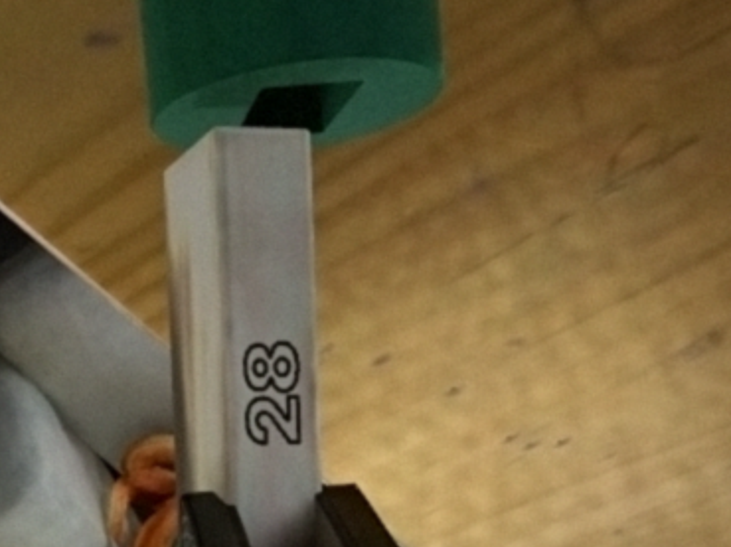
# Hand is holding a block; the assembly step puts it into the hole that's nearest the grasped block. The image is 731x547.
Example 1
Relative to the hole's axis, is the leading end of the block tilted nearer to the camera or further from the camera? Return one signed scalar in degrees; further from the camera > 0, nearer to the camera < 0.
0

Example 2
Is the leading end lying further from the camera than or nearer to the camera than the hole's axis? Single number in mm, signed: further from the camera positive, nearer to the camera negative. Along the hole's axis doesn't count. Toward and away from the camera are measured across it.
-13.8

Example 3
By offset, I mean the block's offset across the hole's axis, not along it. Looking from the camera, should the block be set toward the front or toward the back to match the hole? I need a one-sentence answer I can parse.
It should be set toward the back.

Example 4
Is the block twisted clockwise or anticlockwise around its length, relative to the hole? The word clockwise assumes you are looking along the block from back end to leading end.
clockwise

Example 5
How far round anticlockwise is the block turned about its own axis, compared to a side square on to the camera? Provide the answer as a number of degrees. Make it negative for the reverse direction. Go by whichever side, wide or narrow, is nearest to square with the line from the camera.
-21

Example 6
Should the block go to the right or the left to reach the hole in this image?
The right

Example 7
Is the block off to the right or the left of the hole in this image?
The left
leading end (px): (232, 150)
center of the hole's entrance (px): (294, 112)
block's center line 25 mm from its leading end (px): (238, 316)
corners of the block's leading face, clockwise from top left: (162, 170), (213, 124), (311, 127), (248, 171)
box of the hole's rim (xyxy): [232, 80, 365, 139]
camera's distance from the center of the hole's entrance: 19.7 cm
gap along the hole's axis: 8.4 mm
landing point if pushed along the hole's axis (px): (227, 93)
